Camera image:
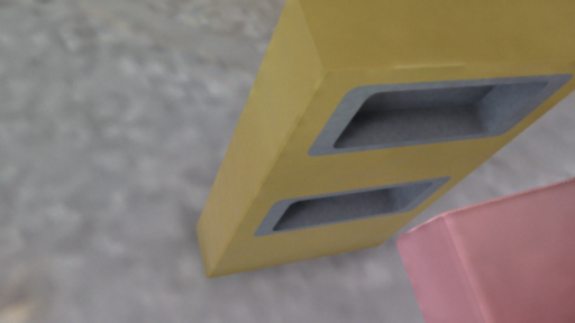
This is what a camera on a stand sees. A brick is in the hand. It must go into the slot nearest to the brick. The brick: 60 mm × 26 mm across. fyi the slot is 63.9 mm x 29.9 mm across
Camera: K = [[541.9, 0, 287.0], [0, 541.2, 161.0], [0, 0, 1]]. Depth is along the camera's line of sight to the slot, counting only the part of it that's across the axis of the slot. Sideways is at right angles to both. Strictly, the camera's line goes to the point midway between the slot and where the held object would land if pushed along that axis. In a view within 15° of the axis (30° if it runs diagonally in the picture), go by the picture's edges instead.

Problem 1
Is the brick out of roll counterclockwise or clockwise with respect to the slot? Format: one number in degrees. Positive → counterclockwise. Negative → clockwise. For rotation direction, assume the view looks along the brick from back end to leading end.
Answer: 1
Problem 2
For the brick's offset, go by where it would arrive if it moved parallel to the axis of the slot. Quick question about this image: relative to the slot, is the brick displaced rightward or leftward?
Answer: It's displaced rightward.
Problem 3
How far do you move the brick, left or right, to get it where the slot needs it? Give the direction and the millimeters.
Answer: 4.9 mm left
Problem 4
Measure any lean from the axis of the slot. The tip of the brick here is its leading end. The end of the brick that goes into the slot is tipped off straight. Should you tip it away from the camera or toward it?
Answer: away
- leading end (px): (500, 202)
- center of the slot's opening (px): (440, 115)
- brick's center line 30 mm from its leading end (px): (546, 307)
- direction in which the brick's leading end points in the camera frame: [-0.30, -0.91, 0.28]
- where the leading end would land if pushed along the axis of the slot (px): (457, 110)
